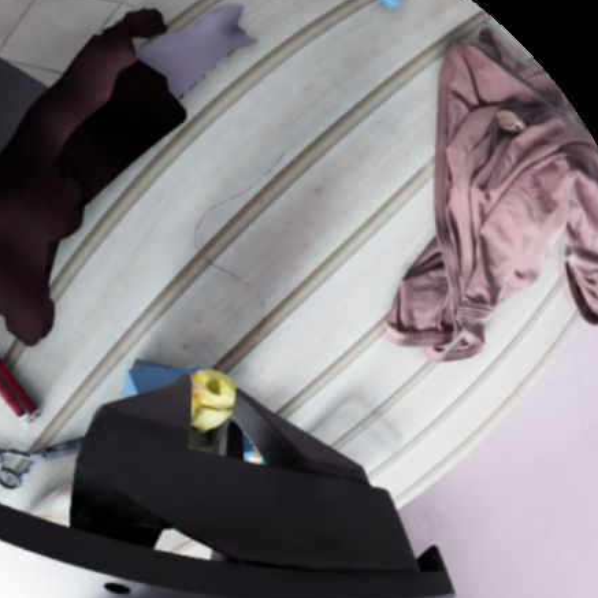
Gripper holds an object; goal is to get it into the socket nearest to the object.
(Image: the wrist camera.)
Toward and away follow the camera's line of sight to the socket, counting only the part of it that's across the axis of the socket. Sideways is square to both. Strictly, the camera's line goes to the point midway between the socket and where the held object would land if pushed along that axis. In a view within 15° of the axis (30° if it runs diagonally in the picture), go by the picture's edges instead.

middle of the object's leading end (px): x=196, y=420
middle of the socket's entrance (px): x=193, y=423
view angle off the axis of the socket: 45°
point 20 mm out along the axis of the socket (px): x=210, y=393
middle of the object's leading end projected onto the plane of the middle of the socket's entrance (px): x=194, y=424
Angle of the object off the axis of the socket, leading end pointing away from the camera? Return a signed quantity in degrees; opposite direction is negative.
3
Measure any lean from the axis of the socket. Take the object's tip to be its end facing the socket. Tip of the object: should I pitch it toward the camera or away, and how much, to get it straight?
Toward, 3°
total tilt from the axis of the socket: 3°
